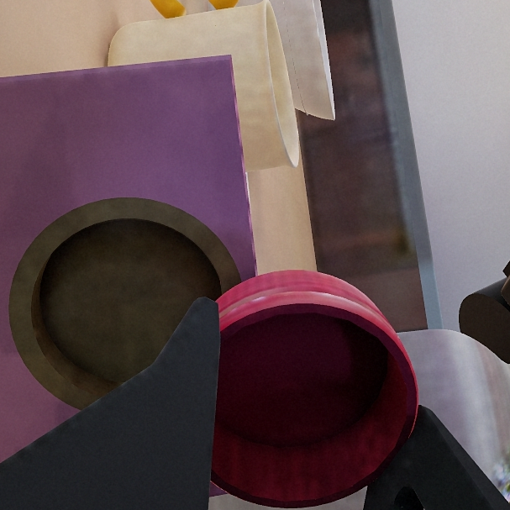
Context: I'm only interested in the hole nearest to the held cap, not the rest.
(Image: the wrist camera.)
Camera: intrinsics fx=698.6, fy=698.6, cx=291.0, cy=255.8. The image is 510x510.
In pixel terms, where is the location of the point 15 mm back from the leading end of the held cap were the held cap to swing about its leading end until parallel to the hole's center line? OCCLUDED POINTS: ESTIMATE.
(305, 391)
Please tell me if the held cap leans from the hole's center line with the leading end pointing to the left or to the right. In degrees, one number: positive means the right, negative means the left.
6
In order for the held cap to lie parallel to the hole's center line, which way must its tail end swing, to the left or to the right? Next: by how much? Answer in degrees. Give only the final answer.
right, 6°
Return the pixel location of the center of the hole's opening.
(130, 311)
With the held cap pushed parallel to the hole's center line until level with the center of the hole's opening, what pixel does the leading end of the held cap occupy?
(270, 318)
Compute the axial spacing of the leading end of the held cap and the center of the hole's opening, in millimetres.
27.6 mm
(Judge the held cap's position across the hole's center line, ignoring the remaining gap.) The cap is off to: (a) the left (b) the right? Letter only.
b
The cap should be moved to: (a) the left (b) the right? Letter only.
a
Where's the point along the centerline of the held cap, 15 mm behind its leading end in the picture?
(297, 403)
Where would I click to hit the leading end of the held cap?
(290, 360)
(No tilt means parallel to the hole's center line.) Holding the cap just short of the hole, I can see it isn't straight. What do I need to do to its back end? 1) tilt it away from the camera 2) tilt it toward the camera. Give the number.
2
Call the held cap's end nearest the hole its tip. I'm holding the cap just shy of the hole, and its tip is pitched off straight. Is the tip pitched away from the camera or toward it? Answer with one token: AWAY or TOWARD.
TOWARD
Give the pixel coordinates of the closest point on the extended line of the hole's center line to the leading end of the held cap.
(122, 354)
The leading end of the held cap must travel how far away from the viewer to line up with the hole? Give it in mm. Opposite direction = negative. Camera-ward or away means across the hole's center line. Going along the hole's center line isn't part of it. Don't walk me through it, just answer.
-7.2
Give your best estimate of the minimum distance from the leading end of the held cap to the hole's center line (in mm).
31.8 mm
